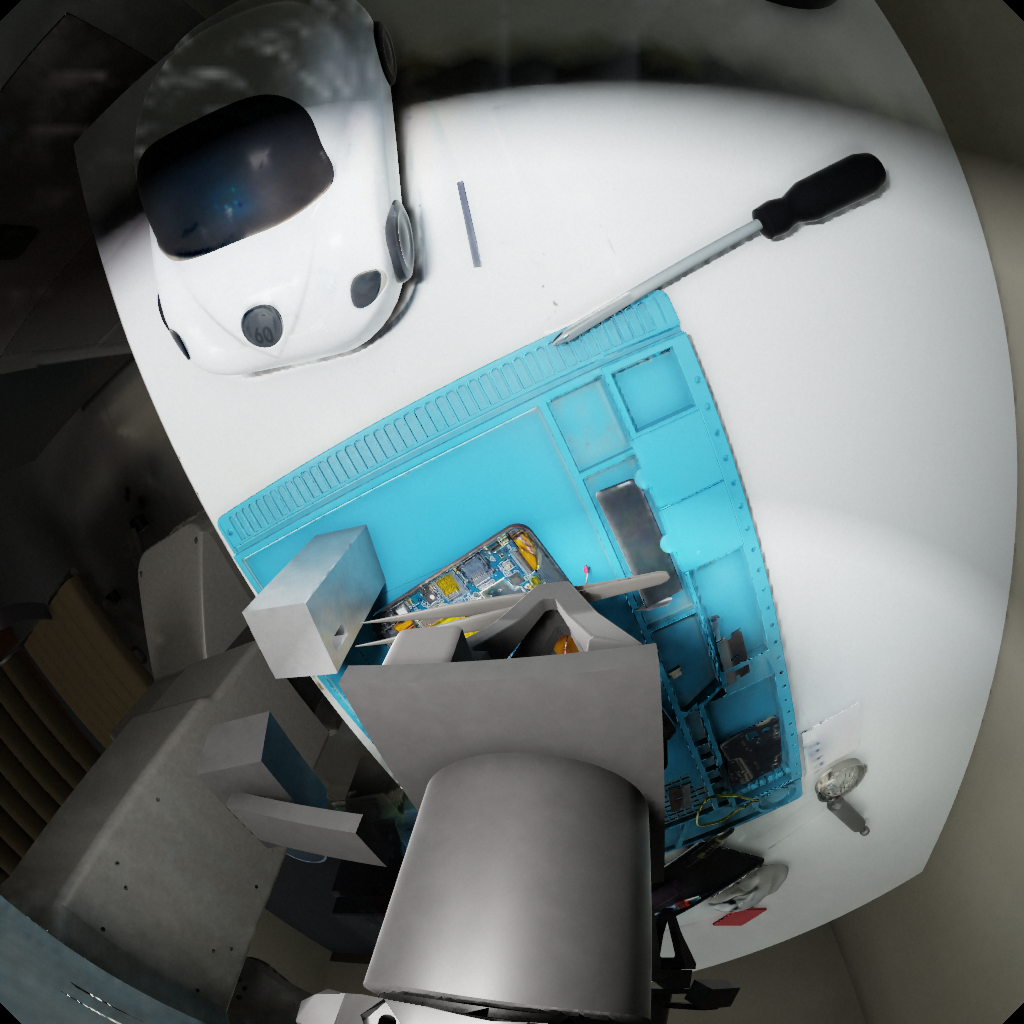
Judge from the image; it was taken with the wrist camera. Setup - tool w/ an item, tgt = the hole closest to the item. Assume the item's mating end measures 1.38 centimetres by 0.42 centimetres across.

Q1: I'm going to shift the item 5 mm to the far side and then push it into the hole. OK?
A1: Not yet. Roll the item 17 degrees clockwise, as seen from its tail end. Then make that move, and guide it straight in.

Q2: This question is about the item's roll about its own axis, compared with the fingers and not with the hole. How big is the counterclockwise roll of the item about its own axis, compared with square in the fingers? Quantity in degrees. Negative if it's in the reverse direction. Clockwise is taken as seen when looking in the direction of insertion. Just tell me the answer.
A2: 13
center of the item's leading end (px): (357, 634)
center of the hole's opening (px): (340, 636)
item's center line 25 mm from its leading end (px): (410, 626)
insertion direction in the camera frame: [-0.98, 0.20, 0.10]
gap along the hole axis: 11 mm
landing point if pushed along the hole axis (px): (335, 637)
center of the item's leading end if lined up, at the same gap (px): (362, 634)
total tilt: 1 degree
